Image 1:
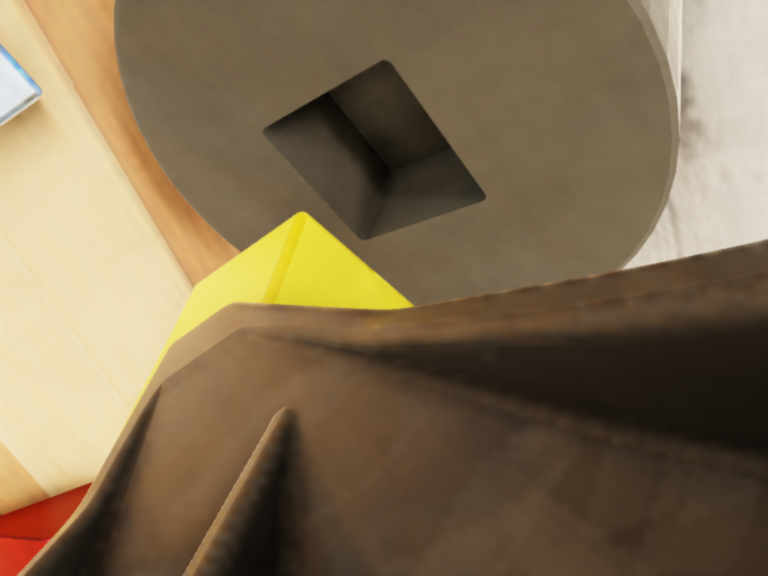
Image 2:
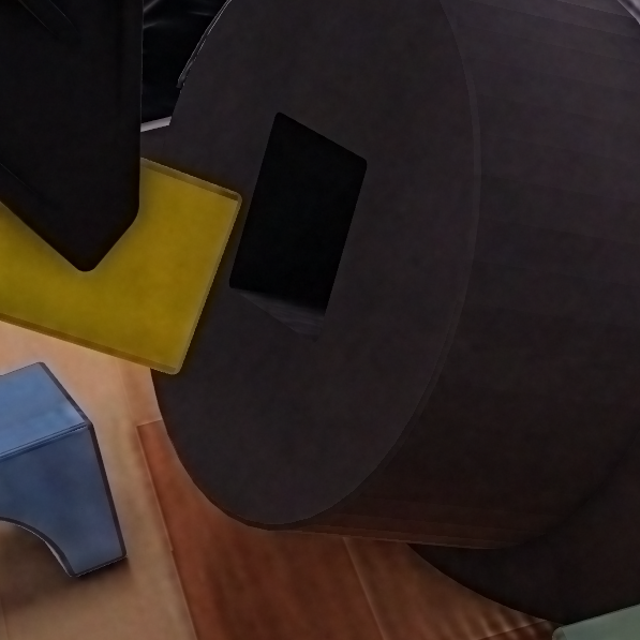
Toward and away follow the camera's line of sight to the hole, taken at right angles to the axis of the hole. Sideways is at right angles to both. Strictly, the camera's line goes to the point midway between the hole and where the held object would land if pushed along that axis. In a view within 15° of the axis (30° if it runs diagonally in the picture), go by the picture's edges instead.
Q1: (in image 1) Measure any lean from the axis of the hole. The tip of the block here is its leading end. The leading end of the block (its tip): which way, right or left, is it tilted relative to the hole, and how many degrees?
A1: Left, 5°

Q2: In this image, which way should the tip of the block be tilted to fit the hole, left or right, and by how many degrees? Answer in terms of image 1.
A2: Right, 5 degrees

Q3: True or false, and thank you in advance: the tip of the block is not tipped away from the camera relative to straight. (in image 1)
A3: False

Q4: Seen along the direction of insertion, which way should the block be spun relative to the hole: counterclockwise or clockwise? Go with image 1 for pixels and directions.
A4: It should be spun clockwise.

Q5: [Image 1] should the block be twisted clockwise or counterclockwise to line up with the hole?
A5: clockwise

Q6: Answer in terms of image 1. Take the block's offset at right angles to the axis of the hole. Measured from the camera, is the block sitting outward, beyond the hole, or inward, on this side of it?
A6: Outward

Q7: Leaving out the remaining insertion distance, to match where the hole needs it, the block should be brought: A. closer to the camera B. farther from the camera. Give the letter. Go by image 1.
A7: A

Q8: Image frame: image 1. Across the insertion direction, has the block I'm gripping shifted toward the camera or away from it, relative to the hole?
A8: It has shifted away from the camera.
